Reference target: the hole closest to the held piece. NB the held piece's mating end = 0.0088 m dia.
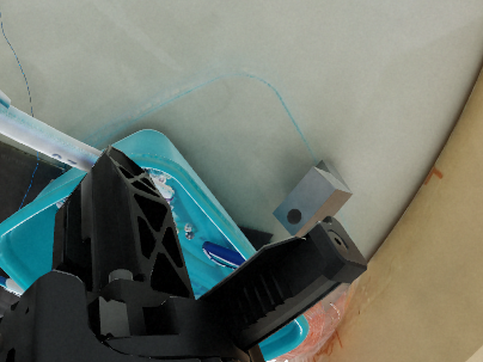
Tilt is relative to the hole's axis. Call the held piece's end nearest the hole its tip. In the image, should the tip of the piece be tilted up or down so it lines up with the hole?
up
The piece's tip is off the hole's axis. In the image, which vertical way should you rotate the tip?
Up
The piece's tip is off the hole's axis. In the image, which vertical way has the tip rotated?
Down
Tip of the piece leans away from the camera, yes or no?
No
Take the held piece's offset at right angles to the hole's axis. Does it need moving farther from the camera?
No.
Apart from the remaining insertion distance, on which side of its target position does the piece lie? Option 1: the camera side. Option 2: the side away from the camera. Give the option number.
2
